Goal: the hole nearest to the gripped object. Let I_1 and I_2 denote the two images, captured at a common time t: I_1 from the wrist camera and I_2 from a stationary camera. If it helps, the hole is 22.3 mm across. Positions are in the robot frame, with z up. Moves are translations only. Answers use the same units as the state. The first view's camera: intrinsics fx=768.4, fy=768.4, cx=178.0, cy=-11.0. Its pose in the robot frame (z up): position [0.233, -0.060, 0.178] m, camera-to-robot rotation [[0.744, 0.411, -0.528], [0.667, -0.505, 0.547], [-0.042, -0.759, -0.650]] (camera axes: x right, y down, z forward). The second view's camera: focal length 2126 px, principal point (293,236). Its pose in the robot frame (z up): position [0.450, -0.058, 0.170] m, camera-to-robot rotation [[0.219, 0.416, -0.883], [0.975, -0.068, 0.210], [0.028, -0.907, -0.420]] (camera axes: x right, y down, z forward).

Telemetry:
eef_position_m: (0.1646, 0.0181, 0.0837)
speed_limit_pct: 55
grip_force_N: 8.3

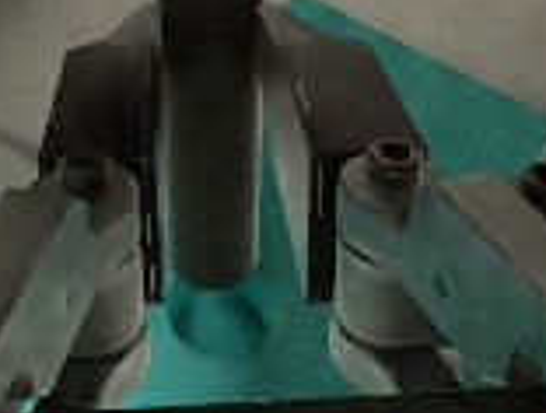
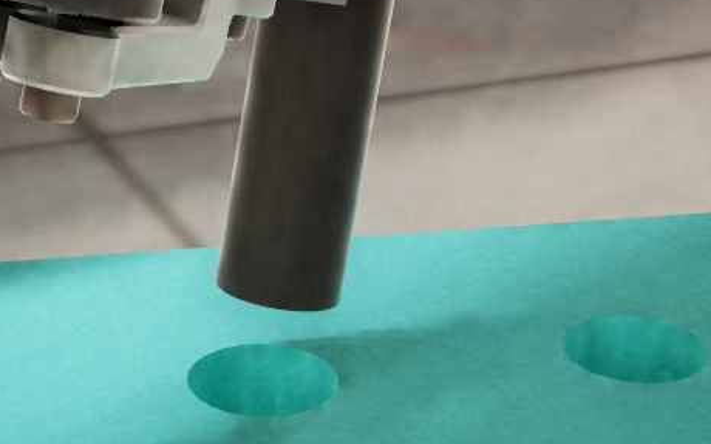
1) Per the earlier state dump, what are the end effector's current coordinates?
(0.1646, 0.0181, 0.0837)
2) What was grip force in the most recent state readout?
8.3 N
